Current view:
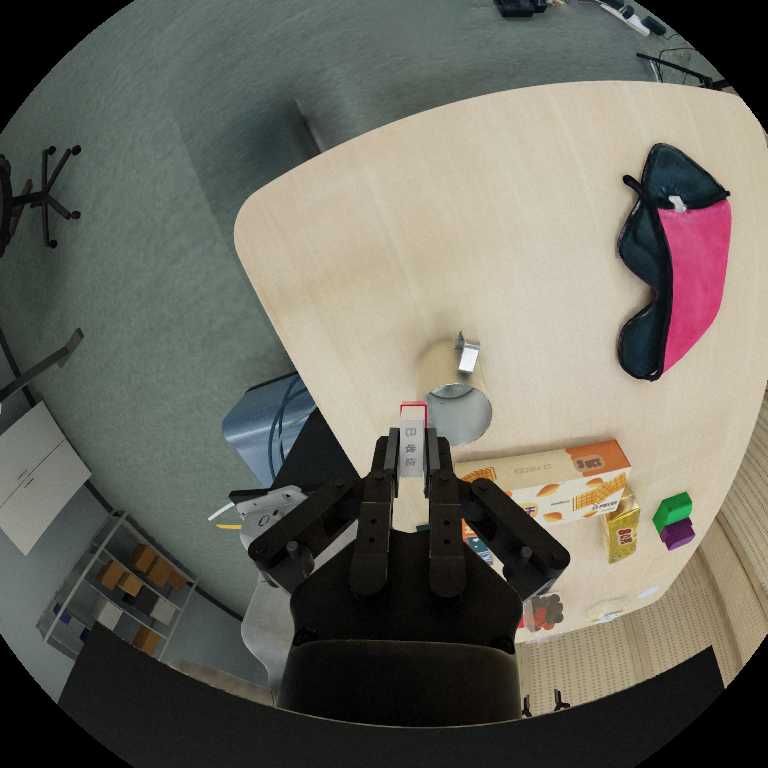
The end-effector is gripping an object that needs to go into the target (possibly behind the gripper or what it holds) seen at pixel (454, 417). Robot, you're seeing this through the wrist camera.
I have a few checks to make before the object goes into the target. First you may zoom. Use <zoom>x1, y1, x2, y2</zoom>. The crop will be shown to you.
<zoom>290, 350, 550, 610</zoom>
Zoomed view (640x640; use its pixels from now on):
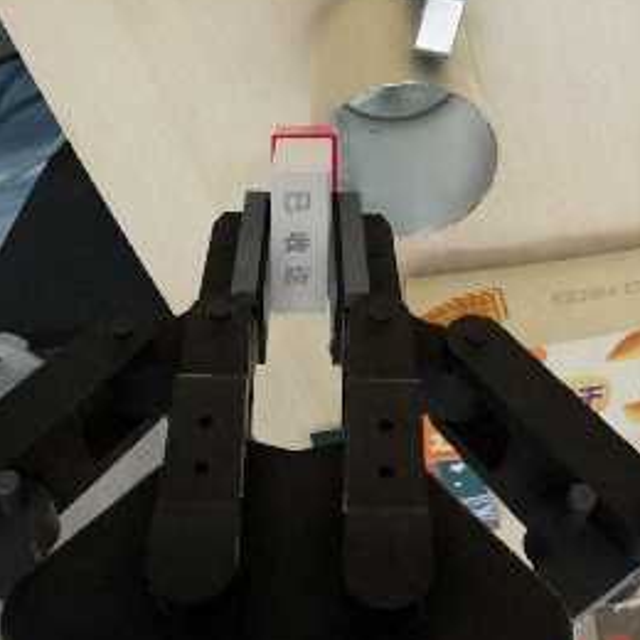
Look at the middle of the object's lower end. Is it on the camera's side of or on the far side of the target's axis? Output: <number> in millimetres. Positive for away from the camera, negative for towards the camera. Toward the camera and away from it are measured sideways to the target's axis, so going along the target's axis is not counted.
-7.4
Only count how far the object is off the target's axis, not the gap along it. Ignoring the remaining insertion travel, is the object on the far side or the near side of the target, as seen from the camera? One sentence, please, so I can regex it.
It is on the near side.
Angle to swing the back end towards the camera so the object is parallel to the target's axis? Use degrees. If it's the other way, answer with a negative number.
-26
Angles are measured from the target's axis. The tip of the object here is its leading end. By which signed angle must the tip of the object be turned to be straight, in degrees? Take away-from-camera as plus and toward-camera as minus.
-26°
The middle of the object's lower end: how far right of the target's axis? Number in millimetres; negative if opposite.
-30.7
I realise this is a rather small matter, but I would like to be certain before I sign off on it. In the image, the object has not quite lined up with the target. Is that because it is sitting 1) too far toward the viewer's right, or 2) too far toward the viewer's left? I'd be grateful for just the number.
2
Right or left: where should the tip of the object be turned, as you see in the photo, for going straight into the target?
right
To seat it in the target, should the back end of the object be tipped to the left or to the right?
left
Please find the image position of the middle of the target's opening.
[404, 166]
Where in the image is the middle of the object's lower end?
[306, 188]
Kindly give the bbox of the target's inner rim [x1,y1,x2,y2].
[312, 85, 496, 236]
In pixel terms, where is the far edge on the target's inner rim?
[401, 237]
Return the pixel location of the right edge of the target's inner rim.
[496, 164]
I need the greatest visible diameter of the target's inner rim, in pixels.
185 px
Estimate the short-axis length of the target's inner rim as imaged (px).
150 px
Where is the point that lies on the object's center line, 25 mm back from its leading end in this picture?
[304, 206]
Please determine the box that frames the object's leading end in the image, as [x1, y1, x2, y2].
[275, 125, 335, 249]
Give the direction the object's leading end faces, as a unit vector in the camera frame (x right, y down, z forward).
[0.12, -0.06, 0.99]
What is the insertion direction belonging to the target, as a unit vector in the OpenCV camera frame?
[0.13, -0.49, 0.86]
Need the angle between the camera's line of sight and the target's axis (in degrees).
36 degrees
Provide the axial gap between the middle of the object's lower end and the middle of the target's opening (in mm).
21.2 mm
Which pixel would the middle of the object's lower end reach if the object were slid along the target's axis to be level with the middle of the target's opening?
[309, 148]
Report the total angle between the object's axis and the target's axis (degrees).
26 degrees
